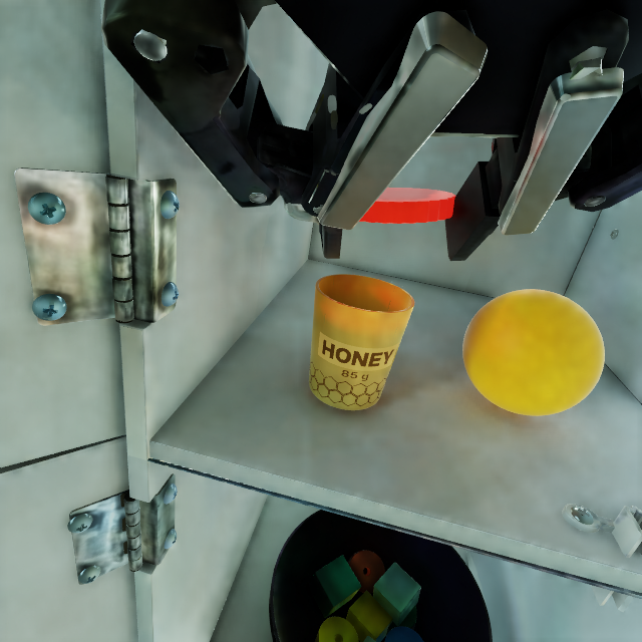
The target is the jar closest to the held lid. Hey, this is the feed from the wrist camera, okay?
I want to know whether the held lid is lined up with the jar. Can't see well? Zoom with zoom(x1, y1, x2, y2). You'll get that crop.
zoom(290, 150, 510, 370)
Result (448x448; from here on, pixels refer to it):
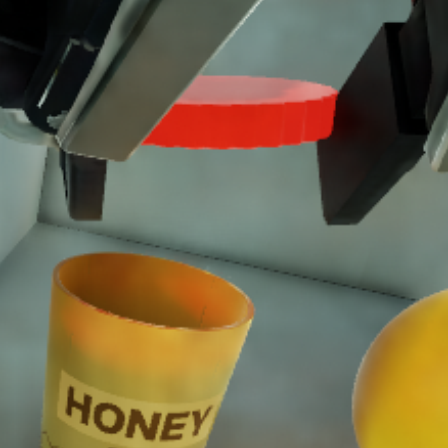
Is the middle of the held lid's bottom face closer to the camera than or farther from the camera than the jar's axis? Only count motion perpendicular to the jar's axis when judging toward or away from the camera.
Farther
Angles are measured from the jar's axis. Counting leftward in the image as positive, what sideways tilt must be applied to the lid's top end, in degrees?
-9°
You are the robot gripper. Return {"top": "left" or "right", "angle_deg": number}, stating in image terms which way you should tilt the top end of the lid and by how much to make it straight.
{"top": "right", "angle_deg": 9}
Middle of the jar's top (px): (153, 287)
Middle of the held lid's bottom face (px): (207, 126)
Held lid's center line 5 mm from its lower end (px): (209, 101)
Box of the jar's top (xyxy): [53, 251, 255, 330]
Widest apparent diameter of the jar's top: 207 px
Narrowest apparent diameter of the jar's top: 69 px
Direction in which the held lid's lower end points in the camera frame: [0.01, 0.91, 0.41]
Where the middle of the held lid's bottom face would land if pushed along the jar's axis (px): (171, 285)
